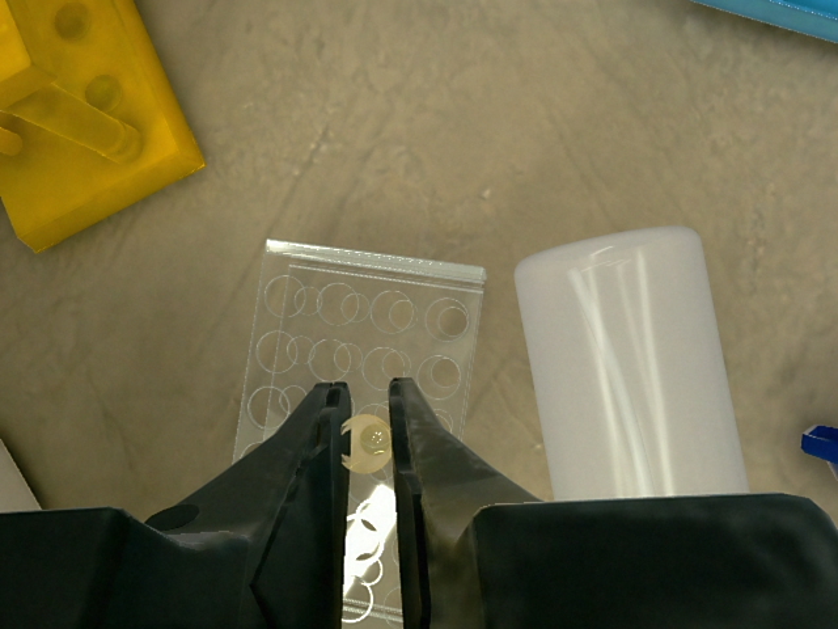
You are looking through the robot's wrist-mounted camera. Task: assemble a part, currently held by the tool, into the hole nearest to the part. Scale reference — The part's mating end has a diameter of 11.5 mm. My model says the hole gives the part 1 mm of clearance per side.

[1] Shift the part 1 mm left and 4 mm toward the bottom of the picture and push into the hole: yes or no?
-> No. That move goes the wrong way. Swing the part's tail end 9° left and 8° toward the bottom of the picture, pivoting on its leading end. Shift the part 1 mm left and 4 mm toward the top of the picture. Then push it straight in.
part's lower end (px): (375, 439)
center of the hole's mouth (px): (375, 425)
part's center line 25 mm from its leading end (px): (373, 440)
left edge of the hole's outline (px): (354, 425)
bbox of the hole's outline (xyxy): [354, 404, 395, 447]
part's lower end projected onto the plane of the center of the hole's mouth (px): (377, 437)
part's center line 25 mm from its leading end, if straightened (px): (359, 453)
